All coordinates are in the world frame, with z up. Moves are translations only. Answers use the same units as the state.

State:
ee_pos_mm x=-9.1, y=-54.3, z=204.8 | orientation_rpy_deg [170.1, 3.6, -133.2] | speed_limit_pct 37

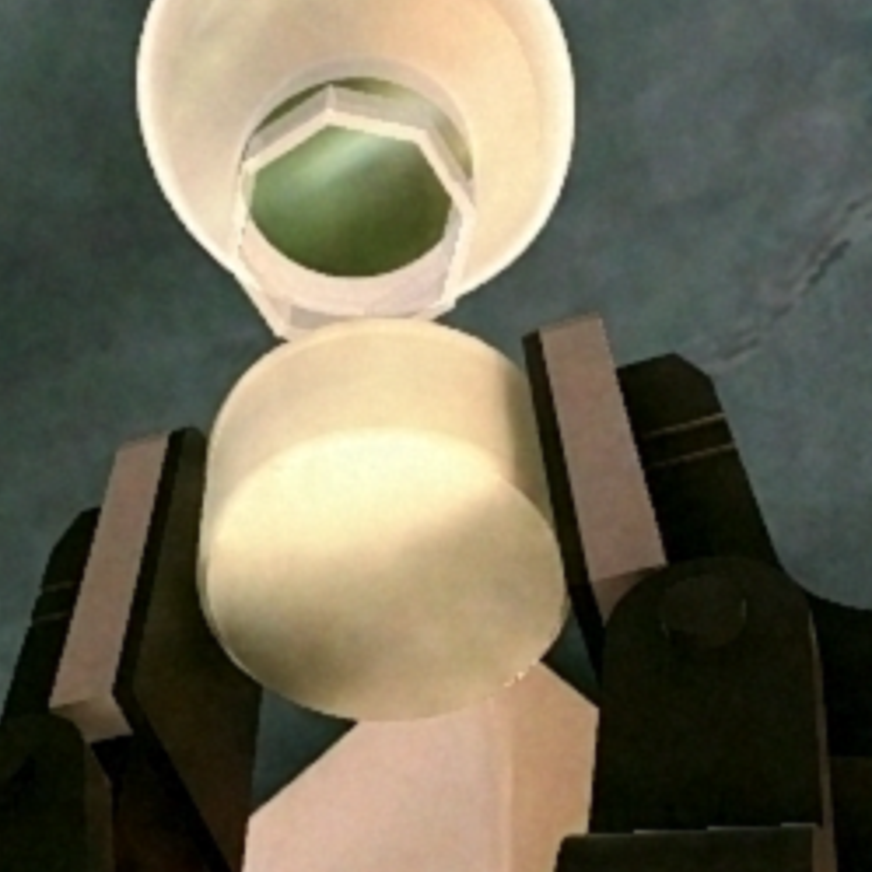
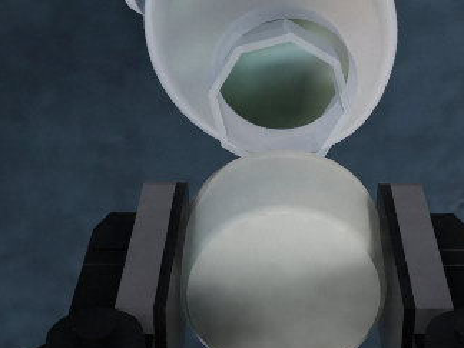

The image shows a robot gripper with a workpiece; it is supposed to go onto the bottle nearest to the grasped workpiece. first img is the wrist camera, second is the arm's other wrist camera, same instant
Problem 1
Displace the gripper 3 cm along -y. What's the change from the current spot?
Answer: x=0.0, y=-30.0, z=0.0
